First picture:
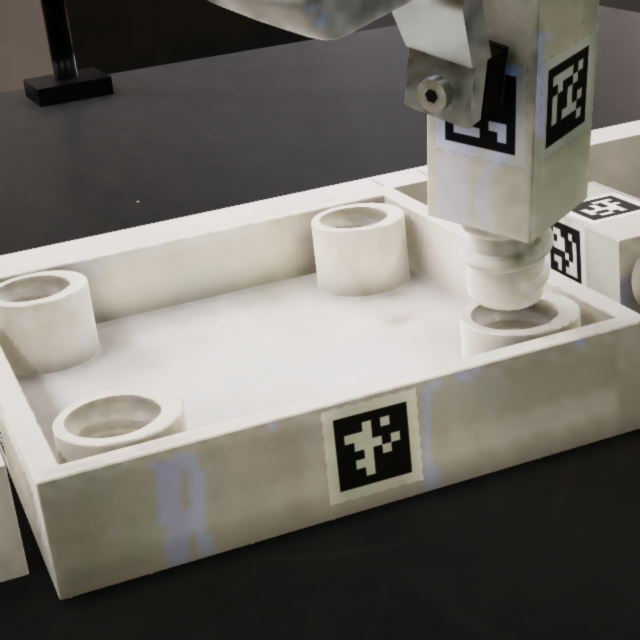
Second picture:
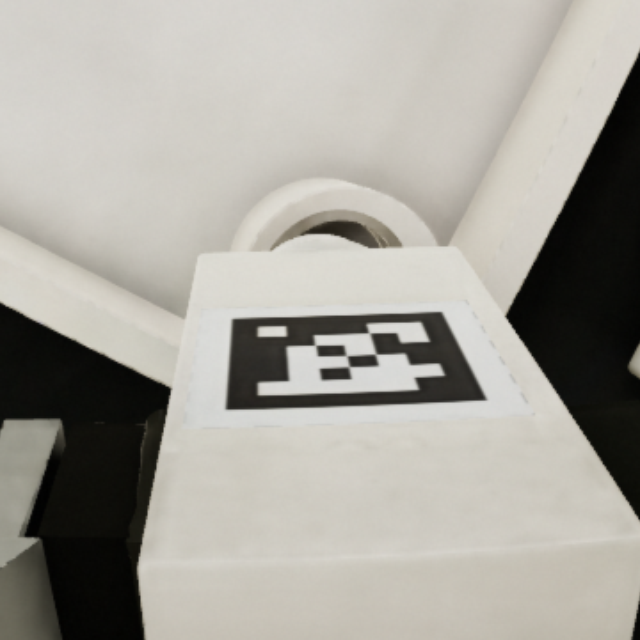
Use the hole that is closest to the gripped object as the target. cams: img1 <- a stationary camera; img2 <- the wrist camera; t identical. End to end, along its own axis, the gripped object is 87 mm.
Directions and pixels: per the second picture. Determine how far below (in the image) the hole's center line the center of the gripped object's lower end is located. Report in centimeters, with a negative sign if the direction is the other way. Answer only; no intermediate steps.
+0.04

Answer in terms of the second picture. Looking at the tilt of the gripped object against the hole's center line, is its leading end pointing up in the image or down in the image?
Up

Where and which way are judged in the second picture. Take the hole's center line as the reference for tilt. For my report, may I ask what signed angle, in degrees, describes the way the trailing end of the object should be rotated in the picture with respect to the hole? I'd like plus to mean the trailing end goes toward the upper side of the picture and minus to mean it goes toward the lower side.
+9°

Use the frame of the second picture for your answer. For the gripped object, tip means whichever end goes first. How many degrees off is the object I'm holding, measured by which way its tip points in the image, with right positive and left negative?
5°

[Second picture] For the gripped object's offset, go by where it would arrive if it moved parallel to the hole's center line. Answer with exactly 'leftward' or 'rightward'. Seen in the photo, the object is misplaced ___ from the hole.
leftward

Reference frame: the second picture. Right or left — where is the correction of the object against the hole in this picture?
Right

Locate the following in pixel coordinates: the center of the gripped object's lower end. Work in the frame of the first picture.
(505, 293)

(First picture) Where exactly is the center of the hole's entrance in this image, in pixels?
(514, 312)

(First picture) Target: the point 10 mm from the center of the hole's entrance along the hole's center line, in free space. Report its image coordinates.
(512, 277)

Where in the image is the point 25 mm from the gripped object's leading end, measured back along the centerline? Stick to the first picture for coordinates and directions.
(507, 209)

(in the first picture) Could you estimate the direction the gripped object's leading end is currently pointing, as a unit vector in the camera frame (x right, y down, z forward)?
[0.05, 0.85, 0.52]

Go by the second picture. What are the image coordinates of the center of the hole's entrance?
(339, 287)

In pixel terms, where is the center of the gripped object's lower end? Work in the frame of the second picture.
(317, 298)

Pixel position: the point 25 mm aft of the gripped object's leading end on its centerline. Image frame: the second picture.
(329, 367)

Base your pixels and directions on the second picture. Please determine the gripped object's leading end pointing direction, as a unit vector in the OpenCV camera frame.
[0.00, -0.28, 0.96]

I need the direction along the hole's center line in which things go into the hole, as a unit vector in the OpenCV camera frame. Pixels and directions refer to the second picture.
[-0.10, -0.13, 0.99]

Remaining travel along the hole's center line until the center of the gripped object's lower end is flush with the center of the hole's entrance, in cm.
0.71 cm

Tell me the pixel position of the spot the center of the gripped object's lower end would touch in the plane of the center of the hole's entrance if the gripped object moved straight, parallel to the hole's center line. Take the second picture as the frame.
(310, 290)

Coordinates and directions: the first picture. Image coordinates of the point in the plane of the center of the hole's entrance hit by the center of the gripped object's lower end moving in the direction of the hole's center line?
(506, 318)
